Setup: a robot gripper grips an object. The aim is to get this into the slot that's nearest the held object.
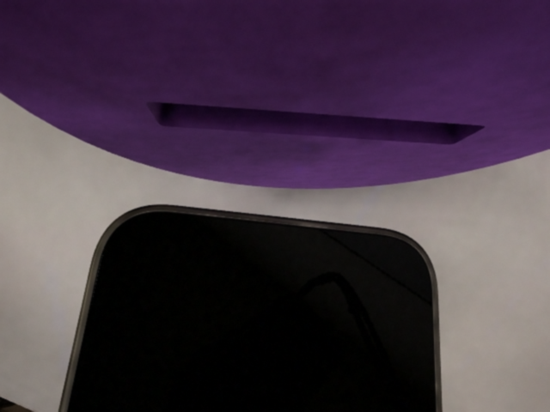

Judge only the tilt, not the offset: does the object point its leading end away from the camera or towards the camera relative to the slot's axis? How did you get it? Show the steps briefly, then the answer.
If it were straight, the object would be seen about 83° from end-on
It's seen about 80° from end-on
Its rear end leans 83 - 80 = 3° towards the camera, so its leading end points away from the camera
Answer: Away

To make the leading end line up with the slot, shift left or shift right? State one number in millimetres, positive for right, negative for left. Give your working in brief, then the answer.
Leading end at x=278, y=219, slot at x=319, y=126
Gap along the axis ≈ 21.9 mm
Pushed straight in, it lands at x=280, y=130
Its miss has a component of 38.8 px left
Scale that way ≈ 4.2 px/mm
Offset = 38.8 / 4.2 = 9.2 mm
Answer: 9.2

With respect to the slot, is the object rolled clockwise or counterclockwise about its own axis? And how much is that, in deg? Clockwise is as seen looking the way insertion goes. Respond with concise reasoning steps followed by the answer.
Across its leading end, its midline runs from x=143, y=204 to x=400, y=232
Matched to the slot, that would run from x=144, y=205 to x=402, y=232
So it's rolled about 2° clockwise
Answer: 2° clockwise

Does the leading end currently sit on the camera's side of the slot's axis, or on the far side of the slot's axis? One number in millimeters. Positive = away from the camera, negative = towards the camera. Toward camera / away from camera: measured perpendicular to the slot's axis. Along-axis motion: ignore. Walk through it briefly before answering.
Leading end at x=278, y=219, slot at x=319, y=126
Gap along the axis ≈ 21.9 mm
Pushed straight in, it lands at x=280, y=130
Its miss has a component of 4.1 px away from the camera
Scale that way ≈ 1.78 px/mm
Offset = 4.1 / 1.78 = 2.3 mm
Answer: 2.3

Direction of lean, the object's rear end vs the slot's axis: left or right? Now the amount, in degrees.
3° left

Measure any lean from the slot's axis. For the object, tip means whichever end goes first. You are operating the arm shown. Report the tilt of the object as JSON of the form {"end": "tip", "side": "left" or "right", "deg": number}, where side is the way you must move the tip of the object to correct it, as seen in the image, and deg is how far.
{"end": "tip", "side": "left", "deg": 3}
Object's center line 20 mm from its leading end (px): x=270, y=309
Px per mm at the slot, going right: 4.3
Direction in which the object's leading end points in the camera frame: [0.09, -0.97, 0.22]
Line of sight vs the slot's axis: 65°
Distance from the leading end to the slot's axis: 9.5 mm
